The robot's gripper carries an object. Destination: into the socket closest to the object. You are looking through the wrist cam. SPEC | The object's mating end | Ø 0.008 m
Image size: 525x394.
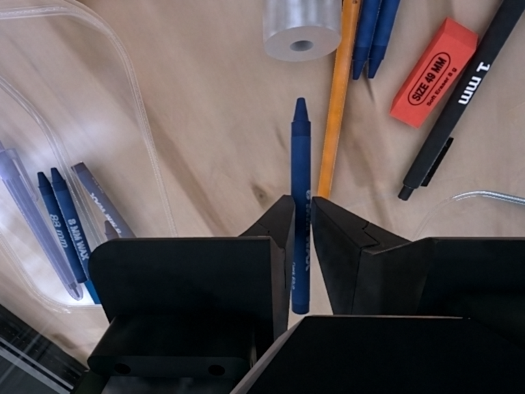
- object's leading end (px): [300, 97]
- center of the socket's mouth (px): [301, 46]
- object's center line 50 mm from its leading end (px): [300, 223]
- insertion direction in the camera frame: [-0.02, -0.99, -0.11]
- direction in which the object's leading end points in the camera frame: [-0.02, -0.99, -0.13]
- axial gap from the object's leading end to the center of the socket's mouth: 1.84 cm
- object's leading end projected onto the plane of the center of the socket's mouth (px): [300, 48]
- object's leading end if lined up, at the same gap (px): [301, 96]
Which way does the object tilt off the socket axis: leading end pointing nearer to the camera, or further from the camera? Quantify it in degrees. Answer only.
nearer, 1.0°
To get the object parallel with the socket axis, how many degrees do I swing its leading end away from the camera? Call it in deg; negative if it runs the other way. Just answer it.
1.0
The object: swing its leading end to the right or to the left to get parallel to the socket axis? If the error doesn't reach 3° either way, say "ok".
ok
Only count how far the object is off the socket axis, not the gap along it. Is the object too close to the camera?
No.
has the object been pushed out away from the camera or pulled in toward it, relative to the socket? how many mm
pushed out away from the camera, 1.6 mm
